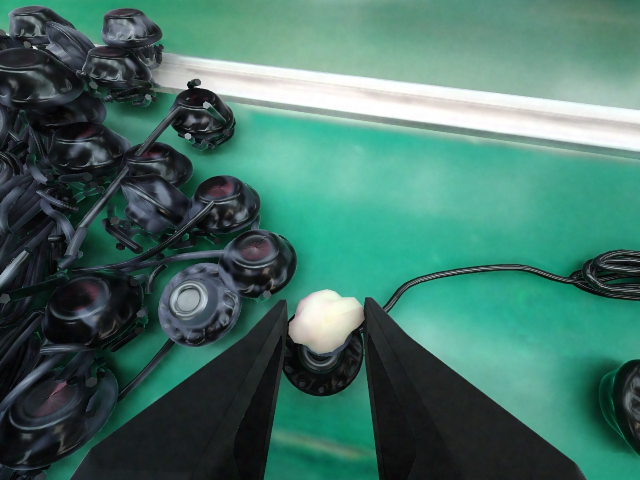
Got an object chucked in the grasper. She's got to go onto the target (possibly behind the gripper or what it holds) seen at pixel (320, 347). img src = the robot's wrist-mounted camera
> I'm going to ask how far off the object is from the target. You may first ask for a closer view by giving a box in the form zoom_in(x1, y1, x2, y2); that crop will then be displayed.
zoom_in(240, 260, 390, 410)
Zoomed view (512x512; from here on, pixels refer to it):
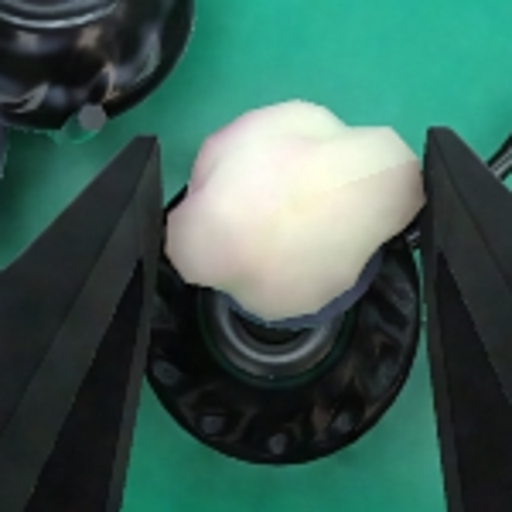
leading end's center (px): (289, 224)
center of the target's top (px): (274, 299)
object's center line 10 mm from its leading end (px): (289, 217)
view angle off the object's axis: 4 degrees
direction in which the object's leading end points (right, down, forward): [0.02, 0.38, 0.93]
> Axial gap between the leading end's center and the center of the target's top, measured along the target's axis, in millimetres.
Unclear from nearly end-on: roughly 0 to 12 mm. A side view would help.
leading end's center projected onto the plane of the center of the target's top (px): (289, 225)
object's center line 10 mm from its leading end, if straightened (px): (289, 218)
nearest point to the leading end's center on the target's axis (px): (274, 299)
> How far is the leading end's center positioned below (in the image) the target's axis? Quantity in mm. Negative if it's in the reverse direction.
-9.1
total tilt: 1 degree
